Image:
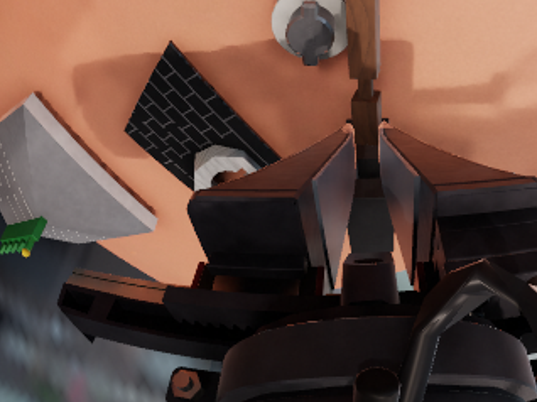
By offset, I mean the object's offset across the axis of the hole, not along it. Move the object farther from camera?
No

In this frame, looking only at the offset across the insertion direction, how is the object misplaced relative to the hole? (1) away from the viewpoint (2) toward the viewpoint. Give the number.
1

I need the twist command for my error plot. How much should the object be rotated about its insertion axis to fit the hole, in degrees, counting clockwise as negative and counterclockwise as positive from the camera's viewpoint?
10.3°

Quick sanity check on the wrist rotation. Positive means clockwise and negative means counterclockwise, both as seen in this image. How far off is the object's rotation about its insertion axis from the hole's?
10.3°

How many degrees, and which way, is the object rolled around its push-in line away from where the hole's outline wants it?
10.3° clockwise.

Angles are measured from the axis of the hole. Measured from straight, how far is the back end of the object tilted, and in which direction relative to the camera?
10.1°, away from the camera

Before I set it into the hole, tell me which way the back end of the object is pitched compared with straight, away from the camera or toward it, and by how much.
Away from the camera by 10.1°

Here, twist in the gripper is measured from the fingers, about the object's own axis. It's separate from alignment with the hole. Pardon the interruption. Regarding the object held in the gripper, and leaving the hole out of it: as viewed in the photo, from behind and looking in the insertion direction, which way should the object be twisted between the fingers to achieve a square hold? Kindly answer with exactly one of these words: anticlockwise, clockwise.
anticlockwise

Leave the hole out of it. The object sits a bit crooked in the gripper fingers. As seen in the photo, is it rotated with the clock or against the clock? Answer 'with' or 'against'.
with

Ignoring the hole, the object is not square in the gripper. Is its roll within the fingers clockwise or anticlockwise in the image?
Clockwise
